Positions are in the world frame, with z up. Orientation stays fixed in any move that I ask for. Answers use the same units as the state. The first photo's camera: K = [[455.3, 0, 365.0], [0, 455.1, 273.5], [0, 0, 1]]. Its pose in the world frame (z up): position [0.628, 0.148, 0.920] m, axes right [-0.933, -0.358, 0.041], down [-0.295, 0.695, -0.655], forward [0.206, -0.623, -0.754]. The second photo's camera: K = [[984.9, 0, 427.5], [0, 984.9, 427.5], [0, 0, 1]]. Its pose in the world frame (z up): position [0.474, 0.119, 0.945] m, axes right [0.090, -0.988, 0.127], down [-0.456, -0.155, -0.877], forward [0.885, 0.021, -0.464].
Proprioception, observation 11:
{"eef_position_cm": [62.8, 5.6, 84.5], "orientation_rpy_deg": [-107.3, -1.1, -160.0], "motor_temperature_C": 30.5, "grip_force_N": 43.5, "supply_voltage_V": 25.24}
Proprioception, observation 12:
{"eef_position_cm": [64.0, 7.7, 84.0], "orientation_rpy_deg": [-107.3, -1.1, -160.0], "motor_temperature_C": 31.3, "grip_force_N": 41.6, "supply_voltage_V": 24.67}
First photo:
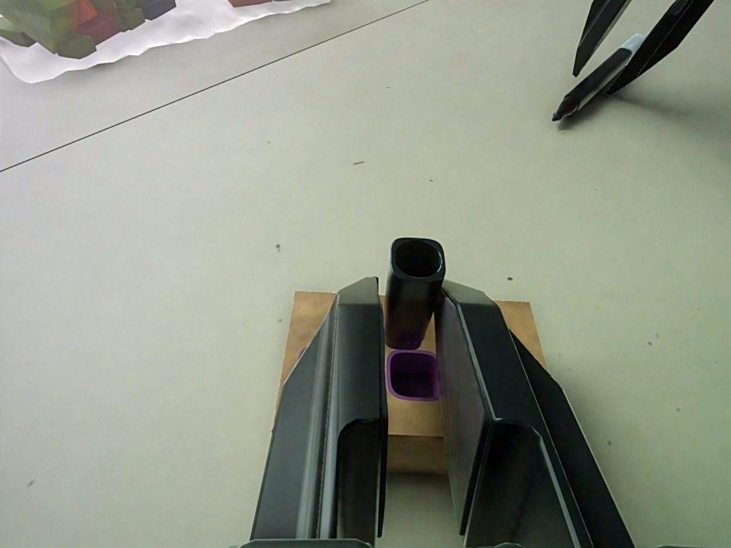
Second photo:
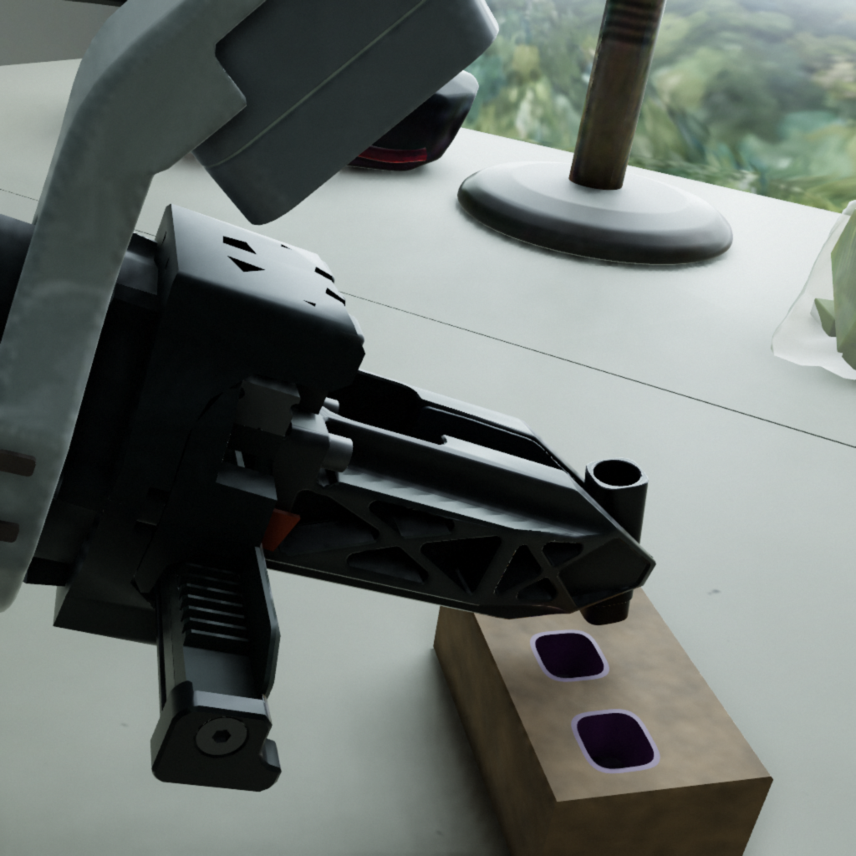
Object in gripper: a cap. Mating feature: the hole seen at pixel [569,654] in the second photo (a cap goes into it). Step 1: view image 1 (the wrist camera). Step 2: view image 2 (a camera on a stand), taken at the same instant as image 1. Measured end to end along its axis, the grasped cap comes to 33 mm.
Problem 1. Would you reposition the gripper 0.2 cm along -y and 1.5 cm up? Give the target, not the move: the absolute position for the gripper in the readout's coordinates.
[64.0, 7.5, 85.5]
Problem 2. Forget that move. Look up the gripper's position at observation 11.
[62.8, 5.6, 84.5]
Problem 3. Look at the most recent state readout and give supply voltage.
24.67 V
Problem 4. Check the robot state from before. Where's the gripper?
[64.0, 7.7, 84.0]
